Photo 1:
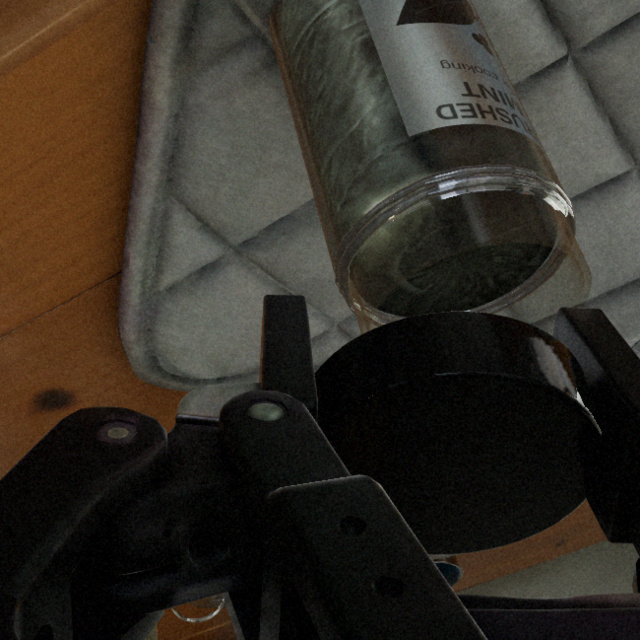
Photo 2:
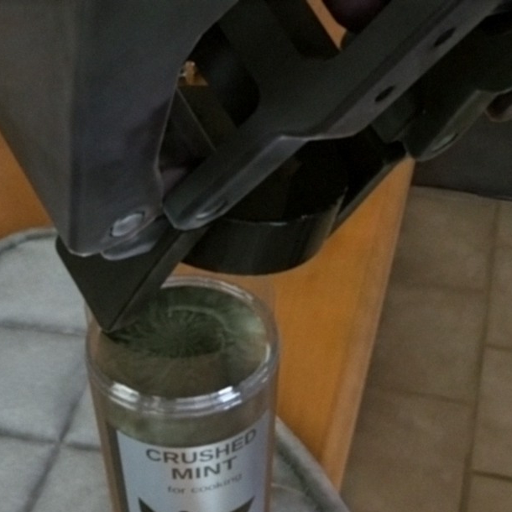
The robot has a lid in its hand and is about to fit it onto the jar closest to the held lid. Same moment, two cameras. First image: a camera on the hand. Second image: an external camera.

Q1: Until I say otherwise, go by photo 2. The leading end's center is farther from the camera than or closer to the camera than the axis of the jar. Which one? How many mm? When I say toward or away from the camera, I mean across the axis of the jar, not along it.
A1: farther, 7.0 mm

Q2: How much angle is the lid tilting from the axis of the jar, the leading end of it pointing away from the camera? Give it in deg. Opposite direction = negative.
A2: 1.7

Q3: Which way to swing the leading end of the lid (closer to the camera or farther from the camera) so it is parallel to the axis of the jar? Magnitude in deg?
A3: closer, 1.7°

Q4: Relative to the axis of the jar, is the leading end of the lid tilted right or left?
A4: left

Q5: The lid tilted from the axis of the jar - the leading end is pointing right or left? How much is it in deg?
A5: left, 14.2°

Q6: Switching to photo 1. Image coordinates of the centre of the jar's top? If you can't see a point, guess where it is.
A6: [476, 313]

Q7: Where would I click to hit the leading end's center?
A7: [442, 410]

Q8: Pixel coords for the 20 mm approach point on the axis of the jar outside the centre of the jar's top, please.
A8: [514, 415]

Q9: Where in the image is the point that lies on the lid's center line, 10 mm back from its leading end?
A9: [450, 462]

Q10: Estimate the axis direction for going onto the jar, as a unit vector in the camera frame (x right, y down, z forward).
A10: [-0.15, -0.77, 0.62]

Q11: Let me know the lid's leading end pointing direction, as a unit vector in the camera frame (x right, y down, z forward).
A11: [0.02, -0.65, 0.76]

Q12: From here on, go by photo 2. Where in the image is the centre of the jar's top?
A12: [178, 295]

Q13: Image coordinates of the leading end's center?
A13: [218, 201]

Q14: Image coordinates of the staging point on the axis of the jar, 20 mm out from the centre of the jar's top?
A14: [173, 213]

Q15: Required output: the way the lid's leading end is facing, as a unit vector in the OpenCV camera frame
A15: [-0.17, 0.62, 0.77]

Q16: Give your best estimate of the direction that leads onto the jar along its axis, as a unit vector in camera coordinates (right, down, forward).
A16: [0.07, 0.65, 0.75]

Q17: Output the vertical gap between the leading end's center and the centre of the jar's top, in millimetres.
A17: 17.5 mm

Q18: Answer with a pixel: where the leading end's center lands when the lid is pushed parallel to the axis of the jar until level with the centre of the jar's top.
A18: [219, 272]

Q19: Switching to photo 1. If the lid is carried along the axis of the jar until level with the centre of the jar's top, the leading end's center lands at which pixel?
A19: [413, 321]

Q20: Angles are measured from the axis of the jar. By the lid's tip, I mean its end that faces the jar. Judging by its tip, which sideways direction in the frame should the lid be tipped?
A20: Left

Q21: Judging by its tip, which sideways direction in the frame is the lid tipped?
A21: Right

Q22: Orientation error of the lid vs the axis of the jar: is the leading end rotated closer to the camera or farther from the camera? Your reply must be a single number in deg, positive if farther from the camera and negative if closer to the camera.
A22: 13.1
